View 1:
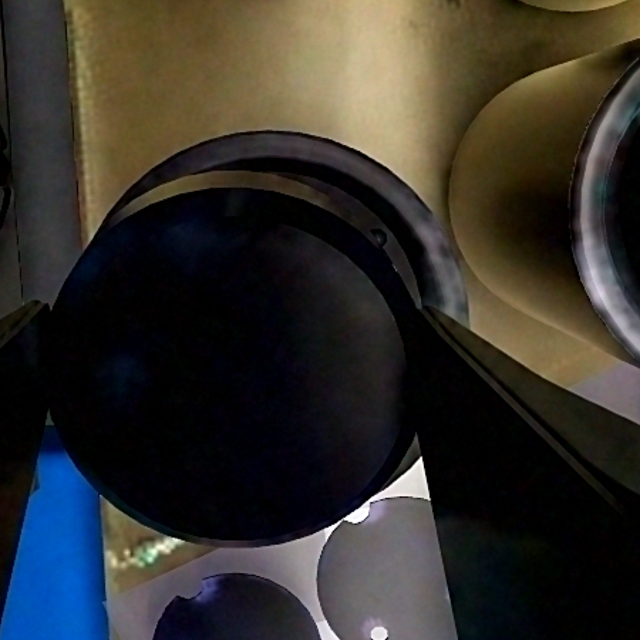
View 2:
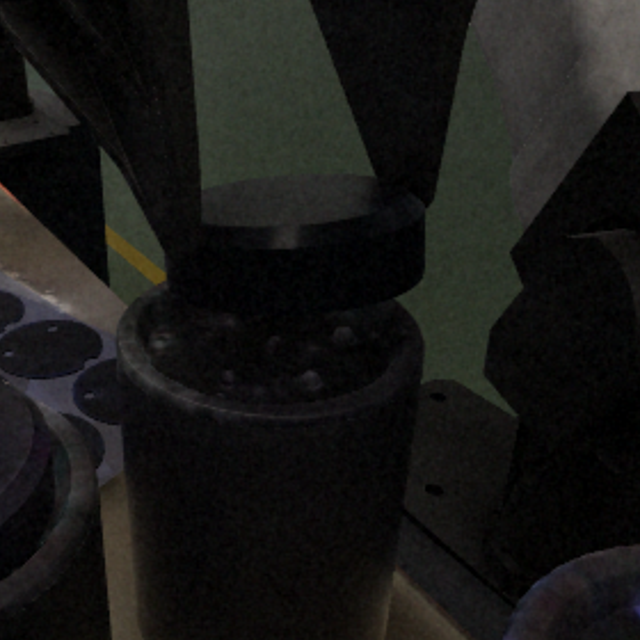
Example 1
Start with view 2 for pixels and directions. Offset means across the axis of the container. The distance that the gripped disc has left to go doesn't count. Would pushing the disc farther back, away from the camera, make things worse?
Yes

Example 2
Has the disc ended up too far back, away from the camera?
Yes

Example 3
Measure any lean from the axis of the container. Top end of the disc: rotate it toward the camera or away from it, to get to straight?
Toward

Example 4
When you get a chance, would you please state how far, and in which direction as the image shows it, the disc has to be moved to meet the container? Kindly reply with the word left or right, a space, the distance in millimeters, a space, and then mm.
left 5.5 mm

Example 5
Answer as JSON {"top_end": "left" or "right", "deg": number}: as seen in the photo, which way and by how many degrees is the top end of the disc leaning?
{"top_end": "left", "deg": 5}

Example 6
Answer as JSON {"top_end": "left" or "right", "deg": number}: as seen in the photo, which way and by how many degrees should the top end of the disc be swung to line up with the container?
{"top_end": "right", "deg": 5}

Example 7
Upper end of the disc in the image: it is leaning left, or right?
left
